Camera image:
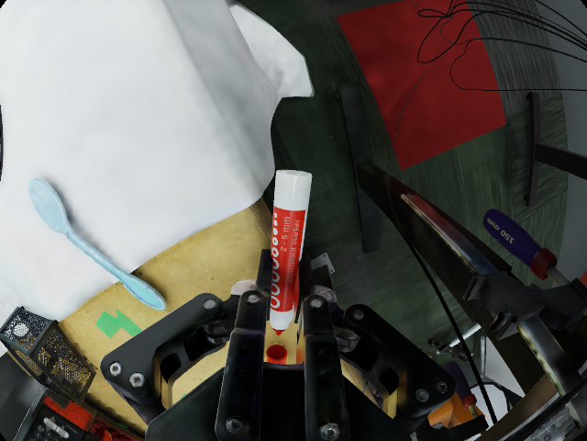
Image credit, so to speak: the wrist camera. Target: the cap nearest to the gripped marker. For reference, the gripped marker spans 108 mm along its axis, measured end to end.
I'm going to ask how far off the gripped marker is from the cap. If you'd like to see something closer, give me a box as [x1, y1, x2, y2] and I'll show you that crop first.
[210, 270, 330, 390]
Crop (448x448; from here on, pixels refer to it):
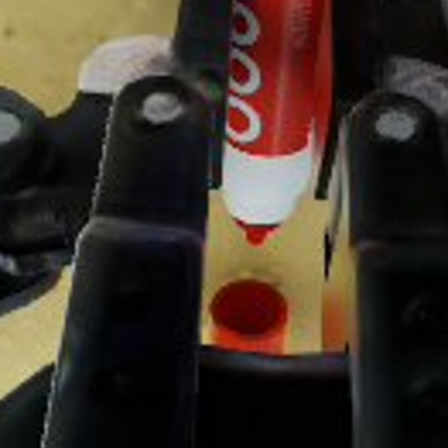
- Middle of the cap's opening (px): [249, 309]
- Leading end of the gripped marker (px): [255, 239]
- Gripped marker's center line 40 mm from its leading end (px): [272, 62]
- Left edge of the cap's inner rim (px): [216, 306]
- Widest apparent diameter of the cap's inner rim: 65 px
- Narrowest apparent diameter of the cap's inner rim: 50 px
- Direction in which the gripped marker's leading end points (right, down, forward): [-0.10, 0.94, 0.32]
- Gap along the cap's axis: 28 mm
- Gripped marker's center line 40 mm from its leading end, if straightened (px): [267, 75]
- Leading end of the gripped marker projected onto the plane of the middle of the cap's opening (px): [249, 324]
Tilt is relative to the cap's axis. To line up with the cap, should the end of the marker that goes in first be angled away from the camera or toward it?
away
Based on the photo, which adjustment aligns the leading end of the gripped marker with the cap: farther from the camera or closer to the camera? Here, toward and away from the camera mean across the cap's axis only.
Farther
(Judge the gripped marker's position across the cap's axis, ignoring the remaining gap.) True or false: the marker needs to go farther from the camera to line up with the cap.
True
